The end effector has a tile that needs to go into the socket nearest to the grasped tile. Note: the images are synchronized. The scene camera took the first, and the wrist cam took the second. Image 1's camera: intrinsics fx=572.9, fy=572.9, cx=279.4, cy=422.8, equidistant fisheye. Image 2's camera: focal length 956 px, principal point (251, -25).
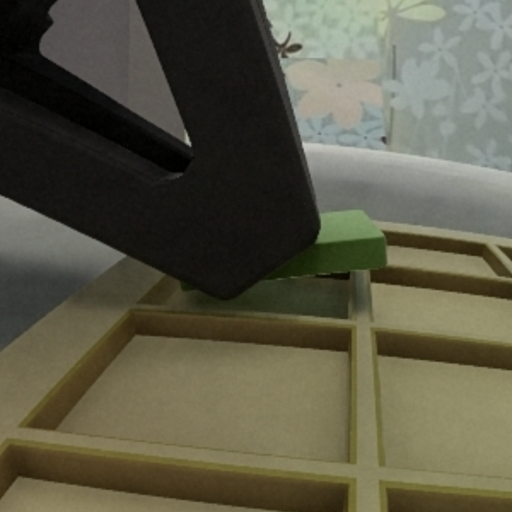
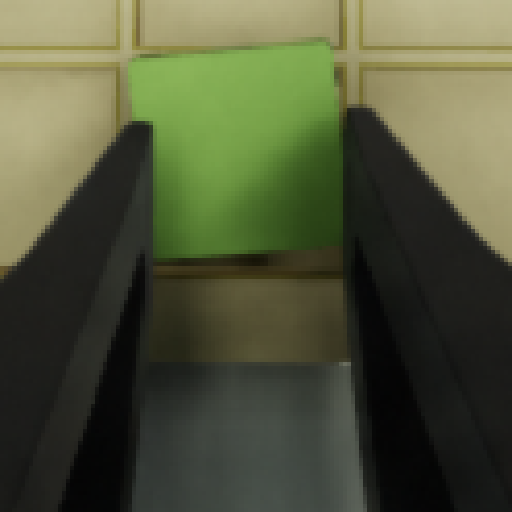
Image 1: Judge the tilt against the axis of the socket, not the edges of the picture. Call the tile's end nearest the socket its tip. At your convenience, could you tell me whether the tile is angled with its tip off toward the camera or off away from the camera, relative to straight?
Toward
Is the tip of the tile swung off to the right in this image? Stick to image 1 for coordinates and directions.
Yes.
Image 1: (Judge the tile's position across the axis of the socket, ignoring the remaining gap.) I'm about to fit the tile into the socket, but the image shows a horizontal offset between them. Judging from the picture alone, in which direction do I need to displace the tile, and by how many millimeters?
Left, 3.3 mm.
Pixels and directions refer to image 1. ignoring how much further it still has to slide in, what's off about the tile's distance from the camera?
it's too close
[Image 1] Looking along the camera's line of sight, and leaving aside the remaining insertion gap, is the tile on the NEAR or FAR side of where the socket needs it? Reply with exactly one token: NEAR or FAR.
NEAR
